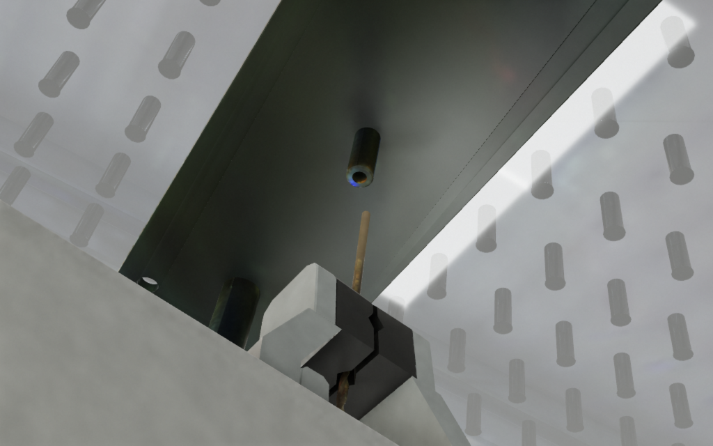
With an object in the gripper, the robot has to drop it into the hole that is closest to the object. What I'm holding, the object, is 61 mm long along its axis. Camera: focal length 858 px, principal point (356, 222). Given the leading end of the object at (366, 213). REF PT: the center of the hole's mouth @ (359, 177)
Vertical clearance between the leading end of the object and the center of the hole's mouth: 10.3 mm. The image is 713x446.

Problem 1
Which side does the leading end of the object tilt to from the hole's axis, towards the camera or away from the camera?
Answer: Away
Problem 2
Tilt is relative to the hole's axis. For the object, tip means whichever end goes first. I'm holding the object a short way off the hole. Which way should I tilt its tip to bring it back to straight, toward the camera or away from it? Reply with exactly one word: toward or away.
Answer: toward
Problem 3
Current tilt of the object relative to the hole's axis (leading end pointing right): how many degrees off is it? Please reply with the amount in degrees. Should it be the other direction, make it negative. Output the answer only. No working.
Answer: -2
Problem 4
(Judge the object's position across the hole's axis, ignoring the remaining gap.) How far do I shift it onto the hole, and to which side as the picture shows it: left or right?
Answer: 3.2 mm to the left
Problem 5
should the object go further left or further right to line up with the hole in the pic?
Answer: further left
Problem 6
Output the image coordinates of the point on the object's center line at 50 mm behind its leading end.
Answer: (345, 373)
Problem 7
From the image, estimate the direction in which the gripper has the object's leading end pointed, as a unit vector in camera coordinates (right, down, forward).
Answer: [0.09, -0.62, 0.78]
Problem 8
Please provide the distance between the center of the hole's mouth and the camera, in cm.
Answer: 21.0 cm
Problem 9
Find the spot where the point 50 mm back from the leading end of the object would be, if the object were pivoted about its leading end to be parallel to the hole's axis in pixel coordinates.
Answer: (335, 381)
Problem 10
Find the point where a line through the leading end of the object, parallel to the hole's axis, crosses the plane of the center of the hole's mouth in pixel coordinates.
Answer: (371, 186)
